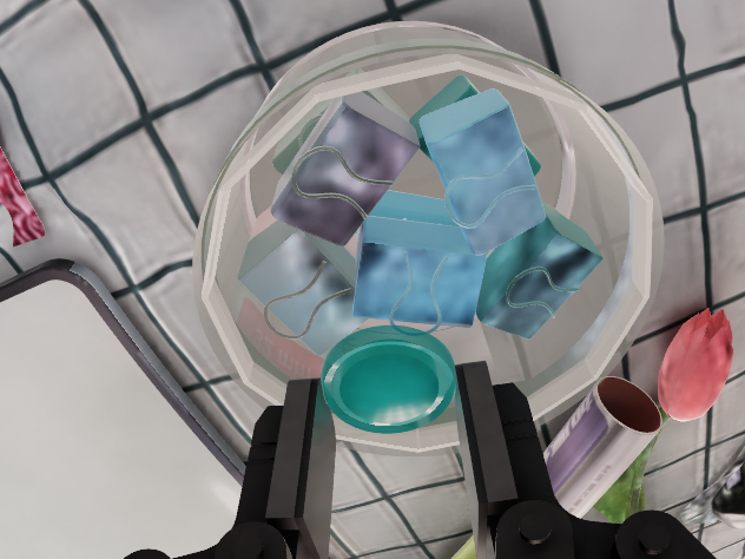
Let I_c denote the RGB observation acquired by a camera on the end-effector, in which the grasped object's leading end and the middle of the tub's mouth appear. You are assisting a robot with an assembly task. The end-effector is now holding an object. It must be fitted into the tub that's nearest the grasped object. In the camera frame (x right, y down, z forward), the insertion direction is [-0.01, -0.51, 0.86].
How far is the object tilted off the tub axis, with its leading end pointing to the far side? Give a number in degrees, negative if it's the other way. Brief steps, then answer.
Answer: If it were straight, the object would be seen about 43° from end-on
It's seen about 43° from end-on
Its tail end leans 43 - 43 = 0°
Answer: 0
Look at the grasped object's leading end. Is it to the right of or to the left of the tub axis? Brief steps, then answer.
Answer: Leading end at [388, 373], tub at [437, 300]
Gap along the axis ≈ 0.4 mm
Pushed straight in, it lands at [388, 372]
Its miss has a component of 57.7 px left
Scale that way ≈ 4.75 px/mm
Offset = 57.7 / 4.75 = 12.1 mm
Answer: Left
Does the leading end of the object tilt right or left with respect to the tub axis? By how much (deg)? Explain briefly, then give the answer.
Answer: Leading end at [388, 373]
10 mm back along its center line: [389, 406]
If it were straight, that would be at [390, 405]
The difference has a component of 1.0 px left
At about 4.83 px/mm, that's 1.0 / 4.83 = 0.2 mm
Its tail end leans asin(0.2 / 10) = 1° that way, so its leading end points right
Answer: 1 degree right
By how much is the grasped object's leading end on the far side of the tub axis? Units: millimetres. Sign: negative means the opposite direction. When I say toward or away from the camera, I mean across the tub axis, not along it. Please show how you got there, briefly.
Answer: Leading end at [388, 373], tub at [437, 300]
Gap along the axis ≈ 0.4 mm
Pushed straight in, it lands at [388, 372]
Its miss has a component of 65.1 px to the far side
Scale that way ≈ 3.62 px/mm
Offset = 65.1 / 3.62 = 18.0 mm
Answer: 18.0
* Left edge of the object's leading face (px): [322, 379]
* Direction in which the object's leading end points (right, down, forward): [0.01, -0.51, 0.86]
